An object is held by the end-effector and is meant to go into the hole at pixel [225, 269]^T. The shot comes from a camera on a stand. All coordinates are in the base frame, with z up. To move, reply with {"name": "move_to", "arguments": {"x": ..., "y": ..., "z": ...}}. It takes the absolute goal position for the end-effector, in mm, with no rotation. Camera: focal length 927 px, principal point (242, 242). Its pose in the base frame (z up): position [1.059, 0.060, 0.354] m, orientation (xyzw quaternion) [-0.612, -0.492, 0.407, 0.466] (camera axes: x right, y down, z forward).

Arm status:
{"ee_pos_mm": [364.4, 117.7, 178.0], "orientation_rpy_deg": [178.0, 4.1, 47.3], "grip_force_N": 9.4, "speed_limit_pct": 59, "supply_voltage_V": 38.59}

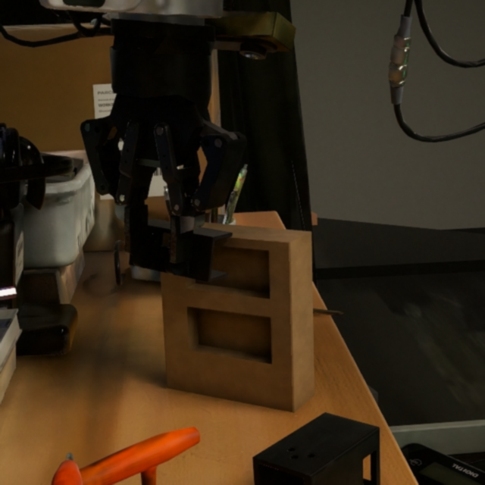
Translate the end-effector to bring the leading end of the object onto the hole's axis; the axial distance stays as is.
{"name": "move_to", "arguments": {"x": 383.7, "y": 140.8, "z": 160.3}}
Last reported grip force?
9.4 N
